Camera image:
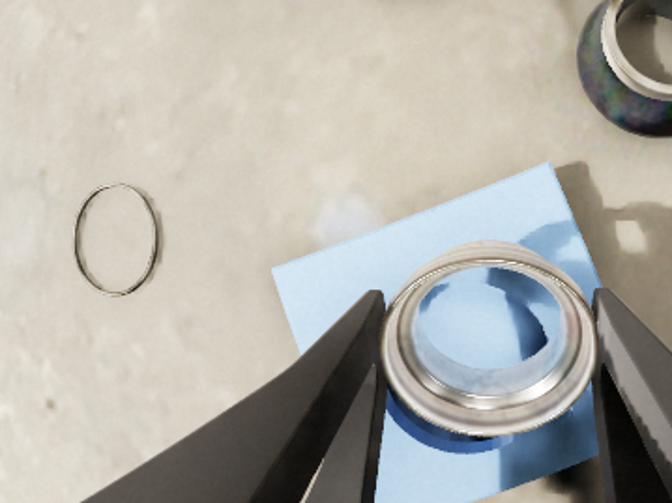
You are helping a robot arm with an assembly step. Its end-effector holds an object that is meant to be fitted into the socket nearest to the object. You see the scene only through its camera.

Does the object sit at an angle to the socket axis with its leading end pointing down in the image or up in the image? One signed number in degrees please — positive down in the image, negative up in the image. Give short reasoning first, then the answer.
Leading end at (489, 310)
10 mm back along its center line: (489, 335)
If it were straight, that would be at (488, 314)
The difference has a component of 22.0 px down in the image
At about 4.97 px/mm, that's 22.0 / 4.97 = 4.4 mm
Its tail end leans asin(4.4 / 10) = 26° that way, so its leading end points up in the image
Answer: -26

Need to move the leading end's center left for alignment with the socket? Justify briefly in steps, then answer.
Leading end at (489, 310), socket at (463, 370)
Gap along the axis ≈ 18.9 mm
Pushed straight in, it lands at (490, 305)
Its miss has a component of 27.6 px right
Scale that way ≈ 4.08 px/mm
Offset = 27.6 / 4.08 = 6.8 mm
Answer: yes

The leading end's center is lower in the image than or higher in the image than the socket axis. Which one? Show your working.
Leading end at (489, 310), socket at (463, 370)
Gap along the axis ≈ 18.9 mm
Pushed straight in, it lands at (490, 305)
Its miss has a component of 64.8 px up in the image
Scale that way ≈ 3.96 px/mm
Offset = 64.8 / 3.96 = 16.4 mm
Answer: higher
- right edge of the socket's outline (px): (554, 369)
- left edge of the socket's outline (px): (374, 366)
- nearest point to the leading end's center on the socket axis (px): (457, 384)
